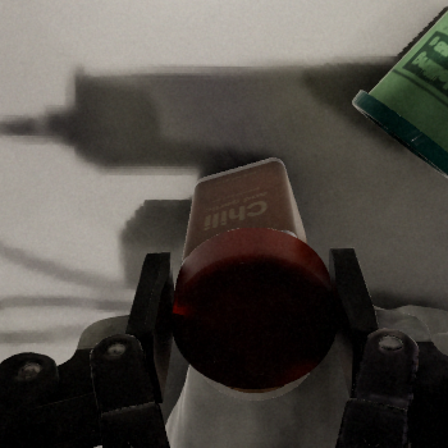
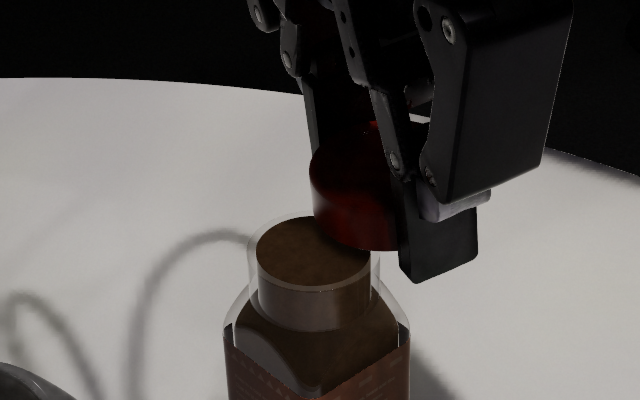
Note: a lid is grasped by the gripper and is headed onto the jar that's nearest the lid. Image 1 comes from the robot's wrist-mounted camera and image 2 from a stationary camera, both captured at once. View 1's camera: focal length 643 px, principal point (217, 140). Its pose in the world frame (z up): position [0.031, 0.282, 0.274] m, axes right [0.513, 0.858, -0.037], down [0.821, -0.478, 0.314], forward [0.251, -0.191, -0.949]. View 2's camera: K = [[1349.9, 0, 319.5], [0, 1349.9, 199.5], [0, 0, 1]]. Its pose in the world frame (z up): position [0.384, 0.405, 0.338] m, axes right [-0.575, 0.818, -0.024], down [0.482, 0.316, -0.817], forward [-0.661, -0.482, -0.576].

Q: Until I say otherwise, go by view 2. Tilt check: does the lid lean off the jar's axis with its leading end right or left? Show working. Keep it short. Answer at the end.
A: Leading end at (389, 203)
10 mm back along its center line: (387, 175)
If it were straight, that would be at (389, 174)
The difference has a component of 2.5 px left
At about 3.55 px/mm, that's 2.5 / 3.55 = 0.7 mm
Its back end leans asin(0.7 / 10) = 4° that way, so its leading end points right
So: Right
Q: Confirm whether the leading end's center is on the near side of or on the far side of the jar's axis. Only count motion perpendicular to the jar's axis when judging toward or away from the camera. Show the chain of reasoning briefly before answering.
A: View 2: leading end at (389, 203), jar at (313, 249)
View 1: leading end at (253, 293), jar at (254, 350)
Let g be the gap along the axis, d the offset away from view 2's camera, and s the offset to the right in view 2
s ≈ 21.9 mm
In view 2 it looks 12.4 mm out along the axis: 0.8 g + 0.6 d - 0.02 s = 12.4
In view 1 it looks 0.0 mm across the axis (right is positive): -0.89 d + 0.46 s = 0.0
Solving: g = 7.6 mm, d = 11.3 mm
So: Far side
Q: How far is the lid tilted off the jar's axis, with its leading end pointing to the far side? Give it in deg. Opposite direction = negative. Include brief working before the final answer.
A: If it were straight, the lid would be seen about 55° from end-on
It's seen about 53° from end-on
Its back end leans 55 - 53 = 2° to the near side, so its leading end points to the far side
So: 2
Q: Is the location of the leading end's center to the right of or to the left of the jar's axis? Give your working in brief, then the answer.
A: Leading end at (389, 203), jar at (313, 249)
Gap along the axis ≈ 7.6 mm
Pushed straight on, it lands at (389, 224)
Its miss has a component of 76.4 px right
Scale that way ≈ 3.49 px/mm
Offset = 76.4 / 3.49 = 21.9 mm
So: Right
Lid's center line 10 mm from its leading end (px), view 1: (253, 316)
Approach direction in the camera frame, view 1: [0.04, -0.31, 0.95]
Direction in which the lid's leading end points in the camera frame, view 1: [0.04, -0.39, 0.92]
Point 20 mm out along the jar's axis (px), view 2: (311, 191)
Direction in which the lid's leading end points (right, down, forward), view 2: [0.10, 0.80, 0.60]
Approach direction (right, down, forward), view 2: [0.02, 0.82, 0.58]
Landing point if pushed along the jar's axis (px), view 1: (252, 279)
